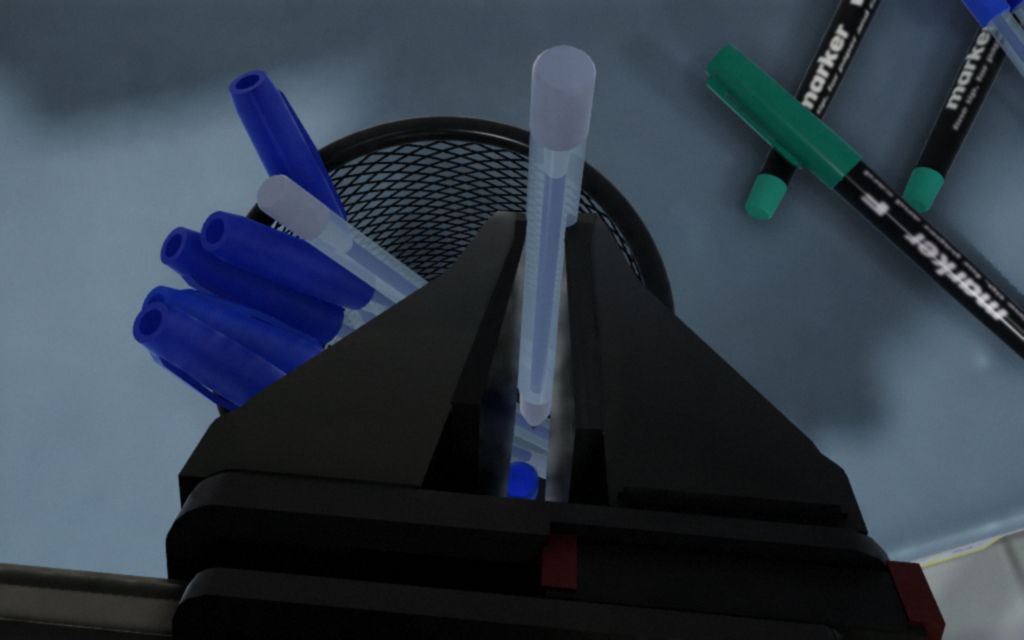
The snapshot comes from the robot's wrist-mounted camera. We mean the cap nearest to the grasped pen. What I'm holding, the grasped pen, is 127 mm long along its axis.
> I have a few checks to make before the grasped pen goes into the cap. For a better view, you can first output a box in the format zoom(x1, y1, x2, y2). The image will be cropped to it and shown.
zoom(450, 370, 630, 550)
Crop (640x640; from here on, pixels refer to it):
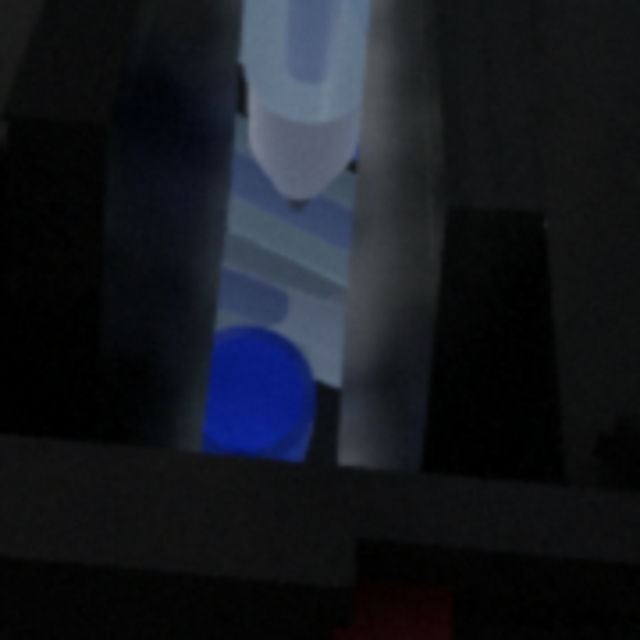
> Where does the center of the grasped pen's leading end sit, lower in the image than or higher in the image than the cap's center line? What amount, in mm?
Higher, 7.2 mm
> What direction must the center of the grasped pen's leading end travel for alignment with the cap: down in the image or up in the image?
Down
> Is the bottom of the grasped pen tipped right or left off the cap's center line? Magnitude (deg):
Right, 1°
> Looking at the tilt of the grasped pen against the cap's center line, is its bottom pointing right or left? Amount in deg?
Right, 1°
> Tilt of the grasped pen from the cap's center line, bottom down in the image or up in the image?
Down
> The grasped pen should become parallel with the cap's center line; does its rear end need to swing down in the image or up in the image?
Down
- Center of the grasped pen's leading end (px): (297, 208)
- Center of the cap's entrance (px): (245, 394)
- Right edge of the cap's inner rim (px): (303, 394)
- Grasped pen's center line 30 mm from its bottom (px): (313, 26)
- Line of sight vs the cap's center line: 12°
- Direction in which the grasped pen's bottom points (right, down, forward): [-0.01, 0.42, 0.91]
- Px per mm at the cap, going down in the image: 15.1
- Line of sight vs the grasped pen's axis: 19°
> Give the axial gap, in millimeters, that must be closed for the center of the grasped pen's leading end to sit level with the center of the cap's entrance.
Unclear when looking along the axis: roughly 9 to 37 mm. A side view would help.
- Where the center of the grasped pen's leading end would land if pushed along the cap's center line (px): (282, 287)
